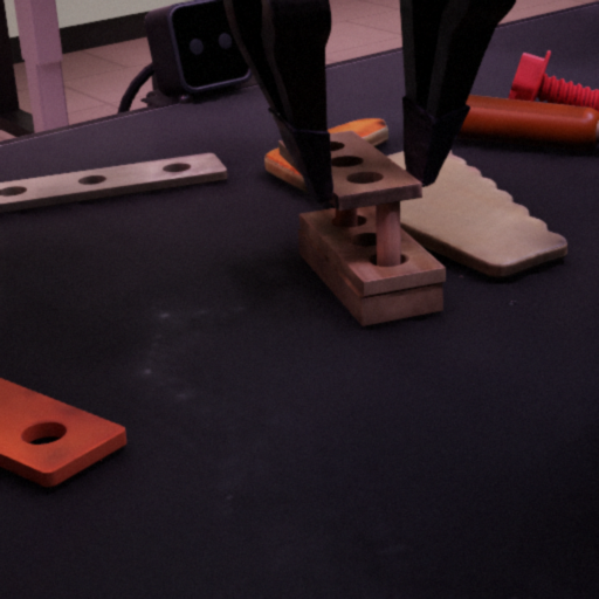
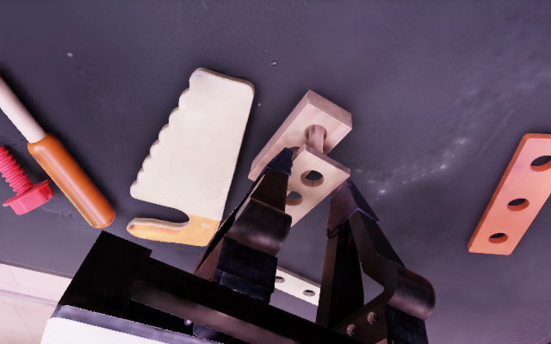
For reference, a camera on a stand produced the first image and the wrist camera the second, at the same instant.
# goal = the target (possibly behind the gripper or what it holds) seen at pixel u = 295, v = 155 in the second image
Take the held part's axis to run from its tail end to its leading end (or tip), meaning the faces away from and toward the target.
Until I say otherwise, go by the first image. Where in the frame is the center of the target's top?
(368, 238)
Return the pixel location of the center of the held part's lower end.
(346, 174)
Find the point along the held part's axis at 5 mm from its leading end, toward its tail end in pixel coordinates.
(345, 161)
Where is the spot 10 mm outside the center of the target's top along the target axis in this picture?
(367, 211)
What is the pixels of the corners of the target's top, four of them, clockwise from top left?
(297, 213), (372, 201), (447, 267), (362, 282)
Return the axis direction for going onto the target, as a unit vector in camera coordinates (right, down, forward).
[0.05, 0.91, 0.41]
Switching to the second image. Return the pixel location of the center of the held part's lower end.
(291, 192)
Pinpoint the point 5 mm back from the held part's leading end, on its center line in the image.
(290, 198)
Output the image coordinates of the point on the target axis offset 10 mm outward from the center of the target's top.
(294, 166)
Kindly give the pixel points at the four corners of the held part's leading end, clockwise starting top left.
(304, 143), (350, 168), (280, 230), (241, 211)
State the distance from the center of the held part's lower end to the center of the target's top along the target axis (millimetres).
22 mm
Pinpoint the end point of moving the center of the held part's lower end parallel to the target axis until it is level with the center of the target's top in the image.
(294, 166)
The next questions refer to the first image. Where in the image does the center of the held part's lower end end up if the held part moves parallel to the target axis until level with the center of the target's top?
(348, 233)
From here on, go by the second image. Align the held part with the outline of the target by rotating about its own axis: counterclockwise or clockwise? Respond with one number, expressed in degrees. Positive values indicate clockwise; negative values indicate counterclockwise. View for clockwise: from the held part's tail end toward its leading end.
-0.5
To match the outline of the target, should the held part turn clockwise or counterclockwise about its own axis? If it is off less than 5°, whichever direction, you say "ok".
ok
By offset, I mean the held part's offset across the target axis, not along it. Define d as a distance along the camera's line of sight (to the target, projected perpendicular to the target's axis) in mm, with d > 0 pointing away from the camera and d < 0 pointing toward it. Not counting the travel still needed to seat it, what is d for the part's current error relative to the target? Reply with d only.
9
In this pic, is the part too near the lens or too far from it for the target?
Too far
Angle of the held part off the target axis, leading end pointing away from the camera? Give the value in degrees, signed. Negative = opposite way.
-0.9
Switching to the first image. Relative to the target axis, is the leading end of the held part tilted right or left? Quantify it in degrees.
Right, 0.5°
